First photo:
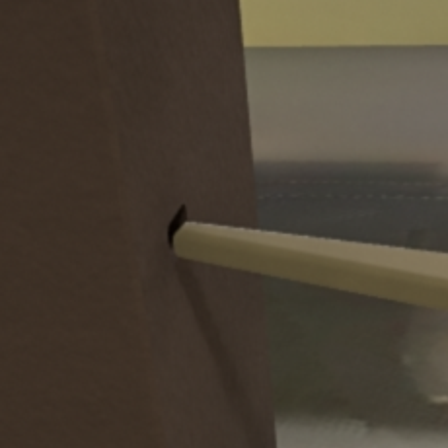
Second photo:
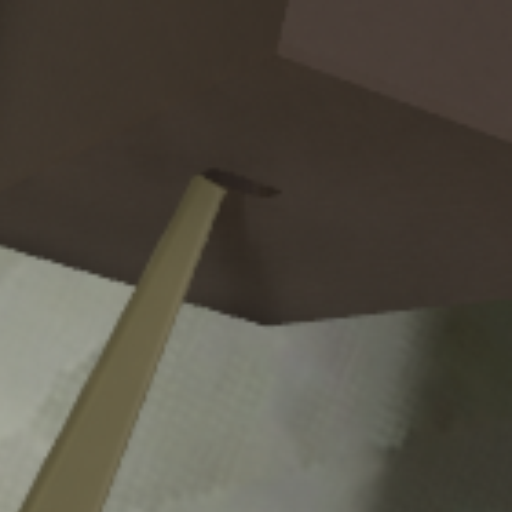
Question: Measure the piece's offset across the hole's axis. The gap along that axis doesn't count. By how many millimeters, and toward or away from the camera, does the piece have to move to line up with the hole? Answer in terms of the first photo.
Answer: 2.8 mm away from the camera.

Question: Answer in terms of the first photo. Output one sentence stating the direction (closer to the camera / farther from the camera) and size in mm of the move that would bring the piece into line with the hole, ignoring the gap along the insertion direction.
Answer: Move it 2.8 mm farther from the camera.

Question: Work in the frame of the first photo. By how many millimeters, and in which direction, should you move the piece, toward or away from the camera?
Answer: 2.8 mm away from the camera

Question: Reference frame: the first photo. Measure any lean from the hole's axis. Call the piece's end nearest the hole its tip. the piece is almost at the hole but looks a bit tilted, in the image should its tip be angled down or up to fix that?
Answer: its tip should be angled down.

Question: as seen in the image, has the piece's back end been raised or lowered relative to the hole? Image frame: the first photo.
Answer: it's been lowered.

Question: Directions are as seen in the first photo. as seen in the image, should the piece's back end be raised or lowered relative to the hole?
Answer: it should be raised.

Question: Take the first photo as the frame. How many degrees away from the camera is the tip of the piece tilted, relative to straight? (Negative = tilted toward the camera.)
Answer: 8°

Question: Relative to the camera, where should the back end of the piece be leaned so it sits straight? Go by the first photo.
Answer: Away from the camera

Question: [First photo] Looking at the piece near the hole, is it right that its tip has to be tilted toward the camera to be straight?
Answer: Yes
